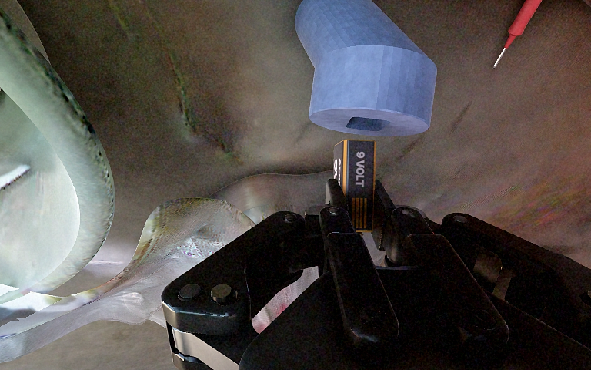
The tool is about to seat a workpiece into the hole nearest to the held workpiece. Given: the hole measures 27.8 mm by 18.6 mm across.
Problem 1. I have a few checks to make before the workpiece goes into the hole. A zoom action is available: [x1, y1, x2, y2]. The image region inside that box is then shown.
[280, 110, 440, 270]
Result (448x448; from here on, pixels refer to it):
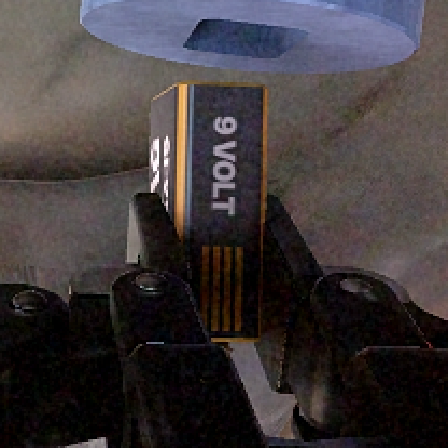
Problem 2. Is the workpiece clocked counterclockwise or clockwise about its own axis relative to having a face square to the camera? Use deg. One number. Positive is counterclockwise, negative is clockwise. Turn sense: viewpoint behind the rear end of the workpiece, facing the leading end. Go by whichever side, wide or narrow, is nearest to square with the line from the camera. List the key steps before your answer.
Across its leading end, its midline runs from (162, 90) to (249, 94)
Square to the camera, that would run from (161, 92) to (251, 92)
So it's rolled about 15° clockwise
Final answer: -15
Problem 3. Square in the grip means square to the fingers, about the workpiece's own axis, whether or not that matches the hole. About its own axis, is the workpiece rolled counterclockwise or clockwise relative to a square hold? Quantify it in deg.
clockwise, 5 degrees
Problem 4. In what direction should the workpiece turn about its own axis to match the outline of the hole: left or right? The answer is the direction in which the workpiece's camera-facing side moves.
left
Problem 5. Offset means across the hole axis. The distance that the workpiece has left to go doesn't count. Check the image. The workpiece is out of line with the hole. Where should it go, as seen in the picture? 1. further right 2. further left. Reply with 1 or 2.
1
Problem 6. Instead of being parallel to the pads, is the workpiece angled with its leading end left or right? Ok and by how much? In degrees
0 degrees
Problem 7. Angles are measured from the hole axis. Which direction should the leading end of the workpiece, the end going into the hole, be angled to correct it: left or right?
right
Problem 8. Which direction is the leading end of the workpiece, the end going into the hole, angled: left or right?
left
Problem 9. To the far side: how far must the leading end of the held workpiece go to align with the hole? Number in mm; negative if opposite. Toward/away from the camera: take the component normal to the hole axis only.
-4.1
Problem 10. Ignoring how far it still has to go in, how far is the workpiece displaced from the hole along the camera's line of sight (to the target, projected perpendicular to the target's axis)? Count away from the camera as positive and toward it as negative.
+4.1 mm
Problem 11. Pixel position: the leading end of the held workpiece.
(206, 92)
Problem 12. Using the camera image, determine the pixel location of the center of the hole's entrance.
(241, 40)
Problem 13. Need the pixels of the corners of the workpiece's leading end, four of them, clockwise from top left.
(148, 100), (178, 79), (273, 83), (229, 103)
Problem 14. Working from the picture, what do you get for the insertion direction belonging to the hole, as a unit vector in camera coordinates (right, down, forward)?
[0.13, -0.99, 0.00]
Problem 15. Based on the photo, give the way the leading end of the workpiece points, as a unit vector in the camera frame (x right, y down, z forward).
[0.03, -1.00, 0.01]
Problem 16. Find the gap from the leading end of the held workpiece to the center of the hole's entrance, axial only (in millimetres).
9.4 mm
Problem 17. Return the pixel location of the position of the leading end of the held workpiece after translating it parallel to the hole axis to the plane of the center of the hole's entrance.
(212, 42)
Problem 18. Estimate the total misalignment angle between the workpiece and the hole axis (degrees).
6 degrees
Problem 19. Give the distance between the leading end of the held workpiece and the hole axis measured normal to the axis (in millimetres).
6.7 mm
